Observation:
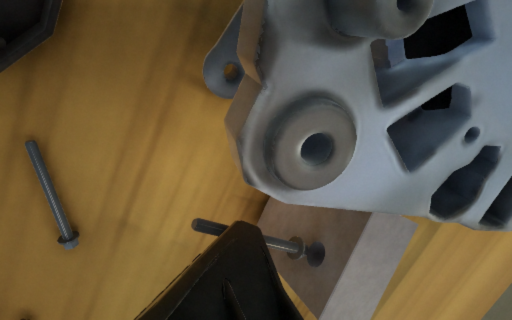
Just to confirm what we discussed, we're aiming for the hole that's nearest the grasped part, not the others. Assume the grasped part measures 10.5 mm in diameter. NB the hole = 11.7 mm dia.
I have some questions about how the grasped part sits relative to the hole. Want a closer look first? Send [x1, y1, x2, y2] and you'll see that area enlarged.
[240, 170, 350, 280]
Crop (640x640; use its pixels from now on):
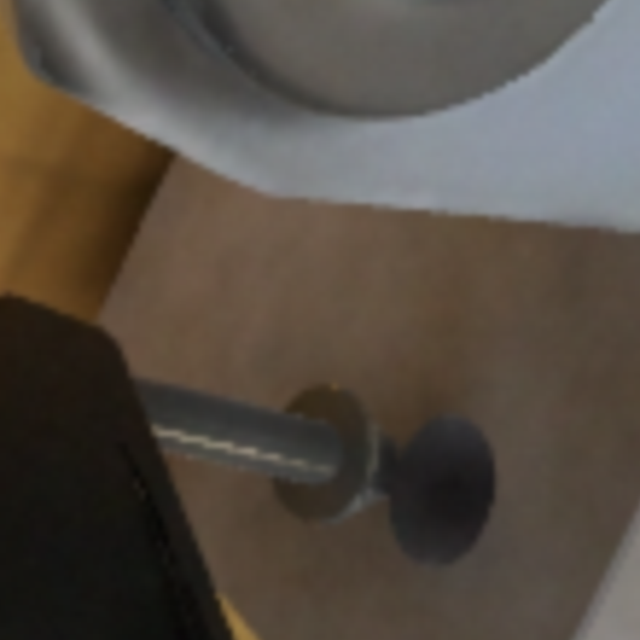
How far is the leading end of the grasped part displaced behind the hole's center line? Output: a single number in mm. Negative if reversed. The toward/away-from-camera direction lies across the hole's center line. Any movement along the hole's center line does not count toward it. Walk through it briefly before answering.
Leading end at (367, 464), hole at (440, 490)
Gap along the axis ≈ 2.9 mm
Pushed straight in, it lands at (394, 473)
Its miss has a component of 48.9 px away from the viewer
Scale that way ≈ 8.59 px/mm
Offset = 48.9 / 8.59 = 5.7 mm
Answer: 5.7
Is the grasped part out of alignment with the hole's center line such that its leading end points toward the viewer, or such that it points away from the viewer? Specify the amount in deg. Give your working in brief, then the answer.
If it were straight, the grasped part would be seen about 50° from end-on
It's seen about 40° from end-on
Its back end leans 50 - 40 = 10° toward the viewer, so its leading end points away from the viewer
Answer: away, 10 degrees
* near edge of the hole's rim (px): (492, 507)
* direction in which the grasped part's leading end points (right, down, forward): [0.73, 0.32, 0.61]
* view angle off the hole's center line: 48 degrees
